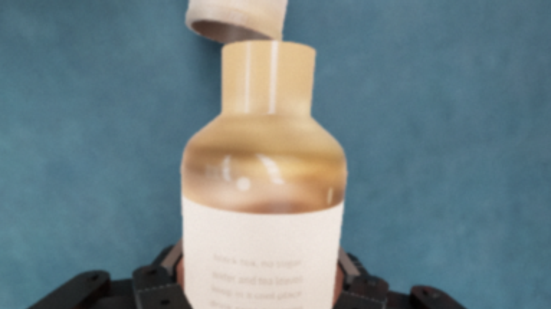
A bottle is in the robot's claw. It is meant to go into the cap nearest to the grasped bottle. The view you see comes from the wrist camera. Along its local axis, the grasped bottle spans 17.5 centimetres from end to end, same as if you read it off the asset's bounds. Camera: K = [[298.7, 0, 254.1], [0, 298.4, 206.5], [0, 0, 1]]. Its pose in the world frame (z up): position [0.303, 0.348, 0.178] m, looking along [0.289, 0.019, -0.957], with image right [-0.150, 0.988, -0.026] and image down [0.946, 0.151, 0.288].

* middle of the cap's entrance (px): (233, 36)
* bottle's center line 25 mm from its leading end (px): (265, 122)
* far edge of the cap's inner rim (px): (234, 45)
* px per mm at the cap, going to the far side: 0.6
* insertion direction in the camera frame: [0.20, -0.94, -0.29]
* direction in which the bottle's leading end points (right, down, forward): [0.04, -0.95, -0.30]
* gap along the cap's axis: 0.0074 m
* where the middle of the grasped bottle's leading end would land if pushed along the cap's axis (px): (272, 29)
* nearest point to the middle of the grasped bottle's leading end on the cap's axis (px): (230, 54)
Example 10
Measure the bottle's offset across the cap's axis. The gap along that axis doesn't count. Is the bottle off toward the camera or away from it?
toward
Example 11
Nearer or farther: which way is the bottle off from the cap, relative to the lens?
Nearer
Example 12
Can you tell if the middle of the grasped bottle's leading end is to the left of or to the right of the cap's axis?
right
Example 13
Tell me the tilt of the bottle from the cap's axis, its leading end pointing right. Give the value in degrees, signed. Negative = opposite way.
-9.3
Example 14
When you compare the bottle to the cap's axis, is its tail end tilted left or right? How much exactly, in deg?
right, 9.3°
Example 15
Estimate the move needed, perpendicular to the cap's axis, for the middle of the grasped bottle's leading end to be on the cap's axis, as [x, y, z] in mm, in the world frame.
[-0.8, -16.6, -23.7]
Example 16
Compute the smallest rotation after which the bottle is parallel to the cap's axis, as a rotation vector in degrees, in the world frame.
[0, 0, -9]
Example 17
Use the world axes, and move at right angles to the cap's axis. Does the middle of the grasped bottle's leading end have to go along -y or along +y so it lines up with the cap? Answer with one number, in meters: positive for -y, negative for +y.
0.0166
